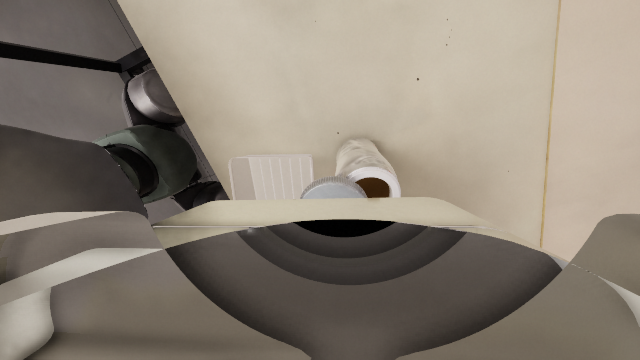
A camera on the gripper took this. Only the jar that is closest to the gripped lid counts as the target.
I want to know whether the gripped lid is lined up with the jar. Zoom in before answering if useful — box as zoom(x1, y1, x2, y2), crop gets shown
zoom(240, 80, 470, 310)
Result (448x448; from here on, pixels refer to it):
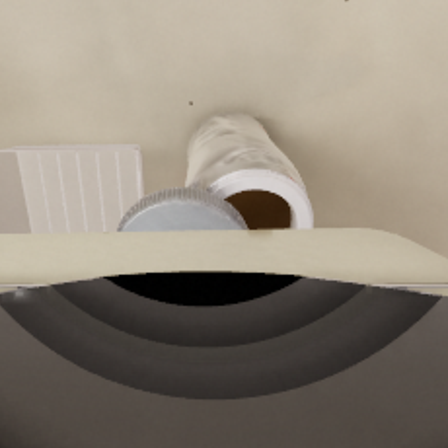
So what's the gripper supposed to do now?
Tilt the gripped lid's rear end 3° toward the viewer, pivoting on its leading end. Move the gripped lid 26.2 mm to the right and 2.5 mm toward the viewer. Then slide it straight on.
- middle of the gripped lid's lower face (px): (182, 248)
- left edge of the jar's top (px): (192, 236)
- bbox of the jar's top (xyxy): [193, 176, 312, 280]
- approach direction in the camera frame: [0.10, -0.38, 0.92]
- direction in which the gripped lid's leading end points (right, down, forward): [0.09, -0.43, 0.90]
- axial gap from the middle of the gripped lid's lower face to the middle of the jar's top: 3.5 mm
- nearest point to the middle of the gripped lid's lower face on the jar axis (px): (253, 236)
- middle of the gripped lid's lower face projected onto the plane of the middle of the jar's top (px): (182, 243)
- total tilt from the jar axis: 3°
